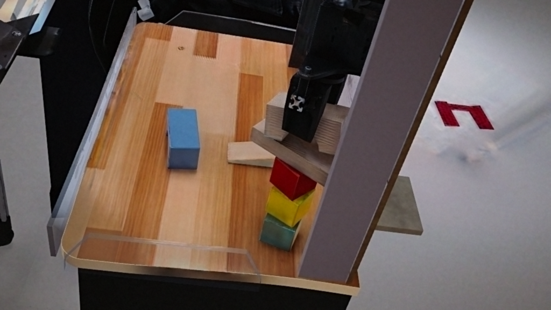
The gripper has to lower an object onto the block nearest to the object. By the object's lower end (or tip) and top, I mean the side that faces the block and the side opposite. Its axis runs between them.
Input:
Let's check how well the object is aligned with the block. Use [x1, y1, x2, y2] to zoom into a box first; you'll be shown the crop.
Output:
[210, 100, 410, 300]
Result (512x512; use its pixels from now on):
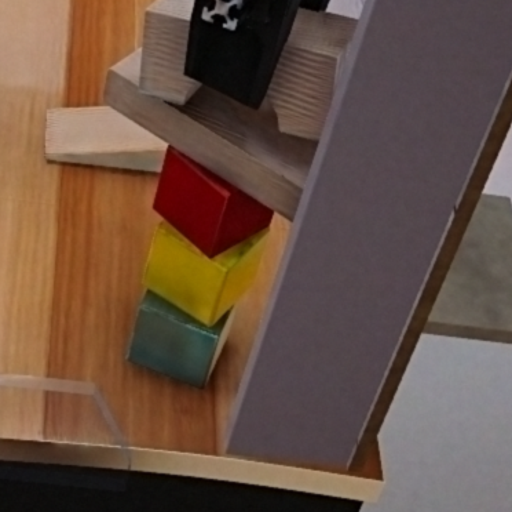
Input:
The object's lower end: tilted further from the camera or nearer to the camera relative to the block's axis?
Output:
Nearer
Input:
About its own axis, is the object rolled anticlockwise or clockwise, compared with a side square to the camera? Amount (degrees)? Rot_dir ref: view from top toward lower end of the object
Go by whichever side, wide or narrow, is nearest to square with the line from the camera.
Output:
Clockwise, 16.5°
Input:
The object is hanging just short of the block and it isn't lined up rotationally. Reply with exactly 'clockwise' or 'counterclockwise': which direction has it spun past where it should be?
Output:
counterclockwise
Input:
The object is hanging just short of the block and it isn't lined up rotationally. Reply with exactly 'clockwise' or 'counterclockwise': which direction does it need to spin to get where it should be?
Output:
clockwise
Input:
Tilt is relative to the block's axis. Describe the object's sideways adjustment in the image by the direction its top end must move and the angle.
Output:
Right, 7.7°
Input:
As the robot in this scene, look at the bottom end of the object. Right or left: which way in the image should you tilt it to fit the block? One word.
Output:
left
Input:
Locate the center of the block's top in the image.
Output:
(246, 117)
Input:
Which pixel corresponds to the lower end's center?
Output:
(245, 99)
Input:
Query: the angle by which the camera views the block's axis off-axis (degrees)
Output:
51.8°
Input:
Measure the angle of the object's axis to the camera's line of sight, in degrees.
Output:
62.2°
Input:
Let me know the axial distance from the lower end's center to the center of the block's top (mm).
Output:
7 mm
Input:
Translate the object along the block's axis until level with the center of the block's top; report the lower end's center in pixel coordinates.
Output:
(240, 116)
